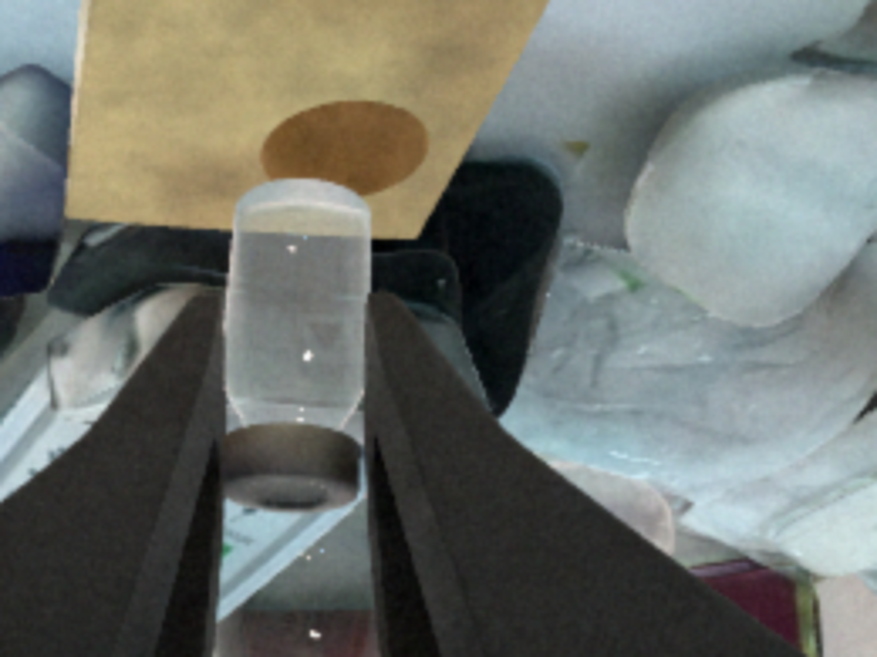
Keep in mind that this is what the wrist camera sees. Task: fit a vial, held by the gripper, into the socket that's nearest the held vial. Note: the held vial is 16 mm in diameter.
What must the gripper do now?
Swing the vial's rear end 7° right, pivoting on its leading end. Shift the vial 6.0 mm right and 4.7 mm away from the camera. Then slide it straight in.
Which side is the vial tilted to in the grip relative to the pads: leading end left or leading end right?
Right
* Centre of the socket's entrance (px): [345, 152]
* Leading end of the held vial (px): [302, 216]
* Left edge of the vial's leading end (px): [235, 217]
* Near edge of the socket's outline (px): [341, 101]
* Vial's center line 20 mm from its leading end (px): [295, 371]
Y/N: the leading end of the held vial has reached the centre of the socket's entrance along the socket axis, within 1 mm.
No
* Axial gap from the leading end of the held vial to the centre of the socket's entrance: 11.9 mm
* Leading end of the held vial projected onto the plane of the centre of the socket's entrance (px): [295, 136]
